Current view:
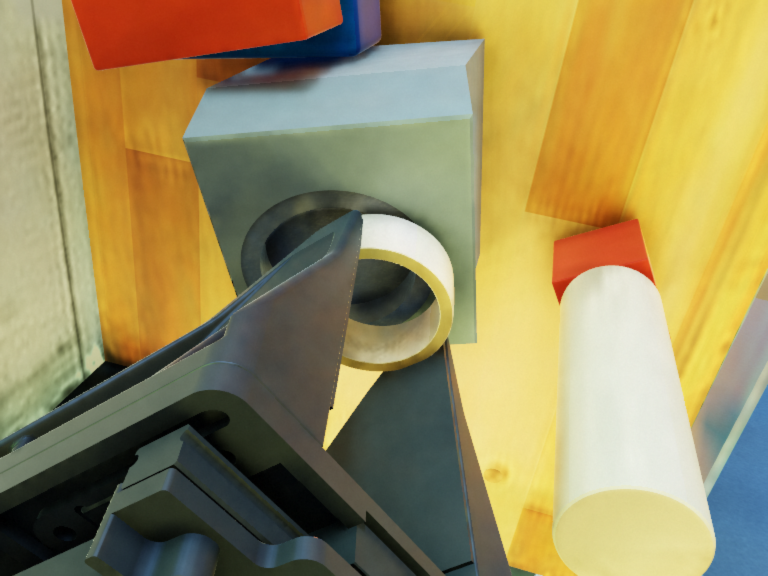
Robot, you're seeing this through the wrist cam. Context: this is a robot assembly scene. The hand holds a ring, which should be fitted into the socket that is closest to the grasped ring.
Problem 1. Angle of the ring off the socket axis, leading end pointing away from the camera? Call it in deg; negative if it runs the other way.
5
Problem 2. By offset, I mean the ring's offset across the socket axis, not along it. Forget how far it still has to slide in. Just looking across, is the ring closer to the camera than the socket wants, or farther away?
closer
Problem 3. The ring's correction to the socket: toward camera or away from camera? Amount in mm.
Away from camera, 1 mm.
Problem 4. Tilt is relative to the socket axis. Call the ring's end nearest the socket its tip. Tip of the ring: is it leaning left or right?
Right.
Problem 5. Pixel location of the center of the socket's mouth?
(338, 271)
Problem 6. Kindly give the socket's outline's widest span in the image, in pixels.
156
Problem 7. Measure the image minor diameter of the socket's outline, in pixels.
117
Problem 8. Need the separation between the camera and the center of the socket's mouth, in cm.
18.1 cm
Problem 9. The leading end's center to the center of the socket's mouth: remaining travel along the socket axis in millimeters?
3 mm
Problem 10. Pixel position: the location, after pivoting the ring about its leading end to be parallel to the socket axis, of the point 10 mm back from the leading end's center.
(376, 304)
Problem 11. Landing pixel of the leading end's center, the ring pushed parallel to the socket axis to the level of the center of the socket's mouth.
(378, 270)
